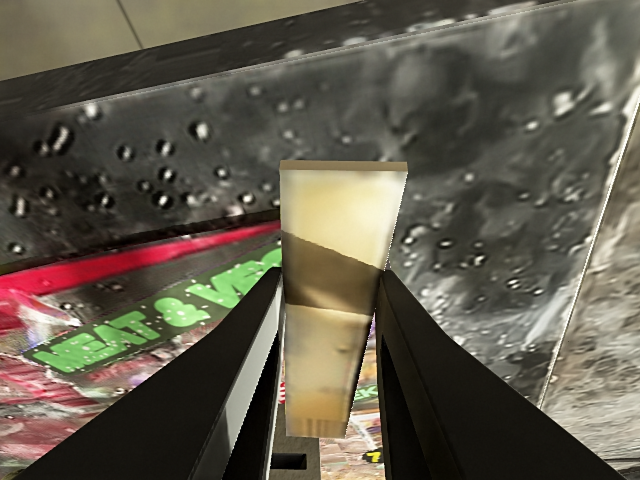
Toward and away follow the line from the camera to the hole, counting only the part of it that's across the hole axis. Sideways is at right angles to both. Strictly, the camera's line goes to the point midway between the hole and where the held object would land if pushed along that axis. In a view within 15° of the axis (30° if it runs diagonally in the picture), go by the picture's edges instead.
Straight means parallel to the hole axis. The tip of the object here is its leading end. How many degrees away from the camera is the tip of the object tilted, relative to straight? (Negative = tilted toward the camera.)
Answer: 5°
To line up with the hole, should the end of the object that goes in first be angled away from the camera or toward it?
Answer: toward
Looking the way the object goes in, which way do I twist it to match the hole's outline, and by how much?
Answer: Counterclockwise, 5°
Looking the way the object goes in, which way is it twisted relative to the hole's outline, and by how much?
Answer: Clockwise, 5°
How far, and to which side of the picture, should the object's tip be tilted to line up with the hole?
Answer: 8° to the left
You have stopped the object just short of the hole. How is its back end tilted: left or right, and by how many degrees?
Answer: Left, 8°
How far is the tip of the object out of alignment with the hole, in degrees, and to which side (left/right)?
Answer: 8 degrees, right
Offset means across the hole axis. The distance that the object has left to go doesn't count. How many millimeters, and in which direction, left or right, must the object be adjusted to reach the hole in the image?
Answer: 9.9 mm, left
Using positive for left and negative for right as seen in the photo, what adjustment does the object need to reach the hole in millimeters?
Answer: +9.9 mm
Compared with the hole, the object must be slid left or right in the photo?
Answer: Left
